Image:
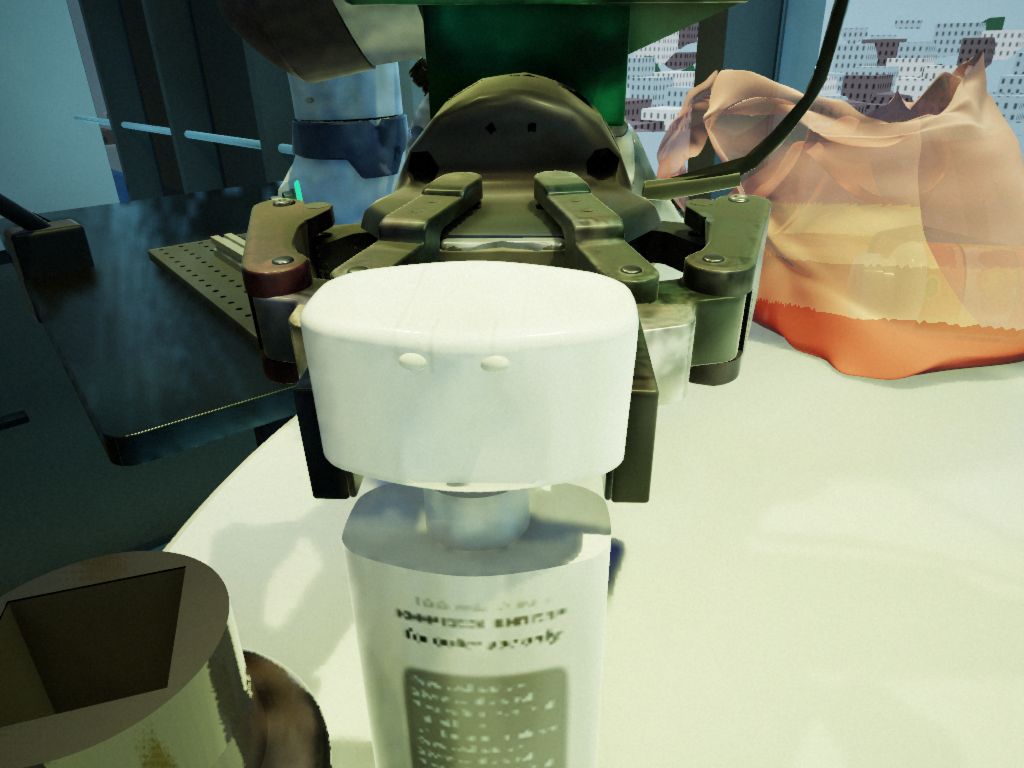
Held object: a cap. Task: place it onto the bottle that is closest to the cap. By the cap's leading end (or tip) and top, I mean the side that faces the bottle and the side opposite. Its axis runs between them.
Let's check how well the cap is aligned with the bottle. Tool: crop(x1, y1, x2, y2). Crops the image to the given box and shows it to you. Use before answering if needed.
crop(270, 230, 680, 640)
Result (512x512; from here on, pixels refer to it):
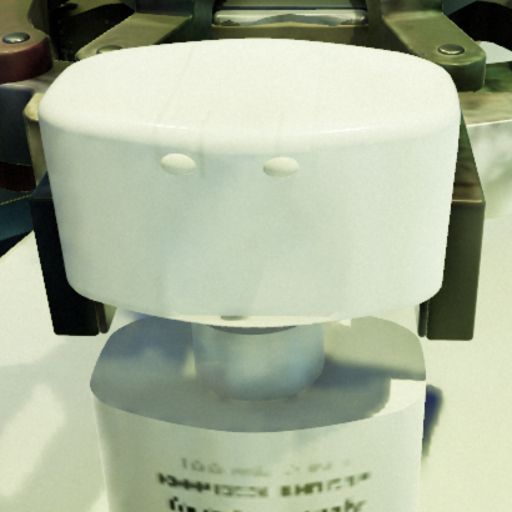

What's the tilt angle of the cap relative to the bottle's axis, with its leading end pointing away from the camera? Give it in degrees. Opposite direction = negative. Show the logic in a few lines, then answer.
Leading end at (256, 254)
20 mm back along its center line: (251, 106)
If it were straight, that would be at (250, 103)
The difference has a component of 3.3 px nearer to the camera
At about 2.99 px/mm, that's 3.3 / 2.99 = 1.1 mm
Its top leans asin(1.1 / 20) = 3° that way, so its leading end points further from the camera
Final answer: +3

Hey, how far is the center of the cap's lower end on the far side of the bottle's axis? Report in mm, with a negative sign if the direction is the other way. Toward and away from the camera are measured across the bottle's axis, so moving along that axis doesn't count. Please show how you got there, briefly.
Leading end at (256, 254), bottle at (257, 296)
Gap along the axis ≈ 9.1 mm
Pushed straight on, it lands at (259, 314)
Its miss has a component of 18.4 px nearer to the camera
Scale that way ≈ 4.15 px/mm
Offset = 18.4 / 4.15 = 4.4 mm
Final answer: -4.4
